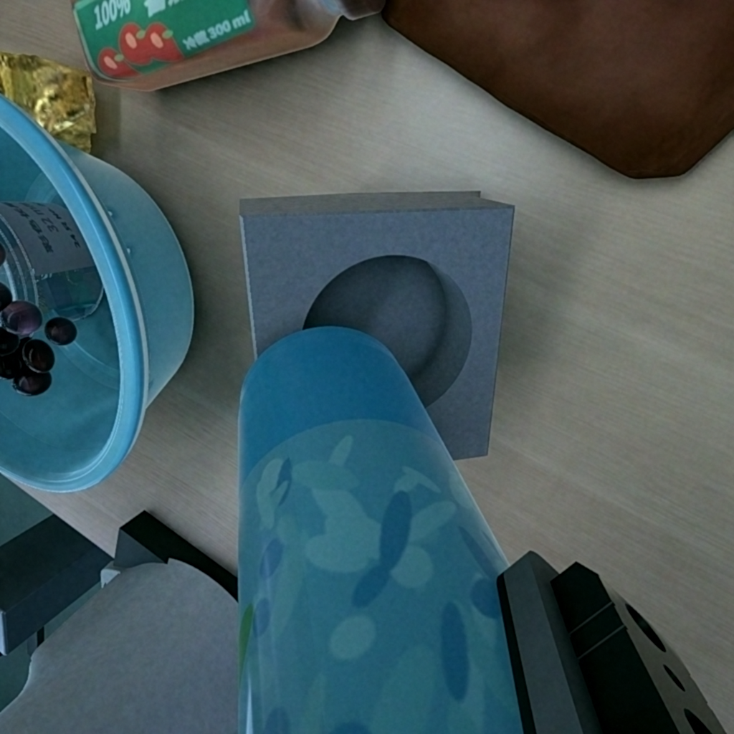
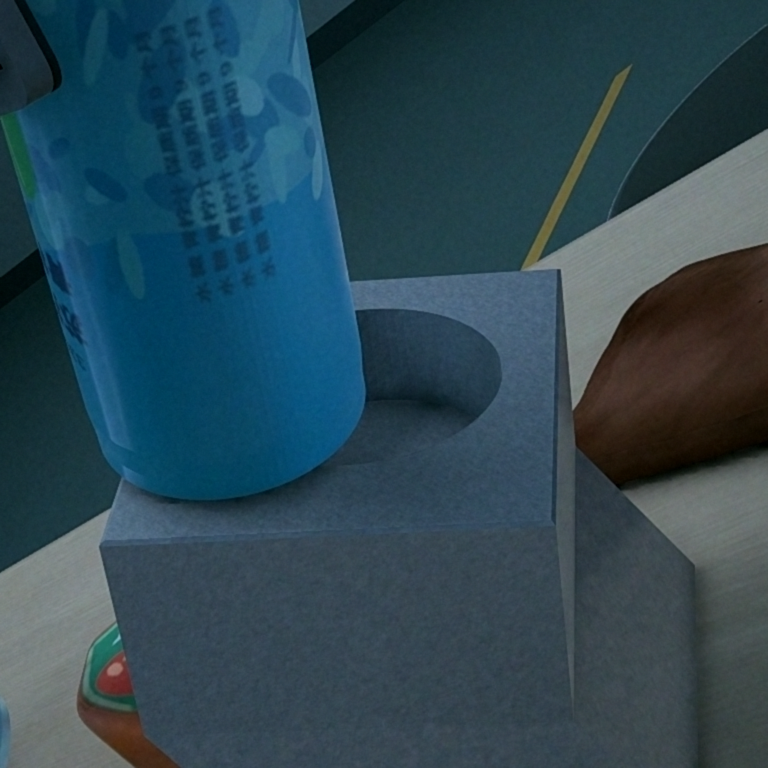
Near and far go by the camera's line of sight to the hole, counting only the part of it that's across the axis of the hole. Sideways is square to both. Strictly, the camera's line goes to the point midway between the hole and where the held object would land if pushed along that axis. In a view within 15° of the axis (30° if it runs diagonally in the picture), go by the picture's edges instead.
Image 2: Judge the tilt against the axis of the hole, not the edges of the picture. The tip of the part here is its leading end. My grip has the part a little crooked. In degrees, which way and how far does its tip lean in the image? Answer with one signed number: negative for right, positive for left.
-2°
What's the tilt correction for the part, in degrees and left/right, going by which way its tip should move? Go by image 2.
2° left
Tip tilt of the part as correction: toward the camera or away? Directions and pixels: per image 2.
As correction, the tip should be tilted 7° toward the camera.
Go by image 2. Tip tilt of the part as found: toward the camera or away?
As found, the tip is tilted 7° away from the camera.
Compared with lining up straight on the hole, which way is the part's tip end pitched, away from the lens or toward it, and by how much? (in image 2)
Away from the lens, 7°
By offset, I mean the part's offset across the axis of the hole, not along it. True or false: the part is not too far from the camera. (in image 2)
True
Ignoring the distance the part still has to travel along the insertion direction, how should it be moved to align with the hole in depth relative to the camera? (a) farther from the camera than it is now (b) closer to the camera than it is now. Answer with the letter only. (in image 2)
a
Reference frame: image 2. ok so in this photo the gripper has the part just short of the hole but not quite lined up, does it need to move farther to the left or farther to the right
farther to the right
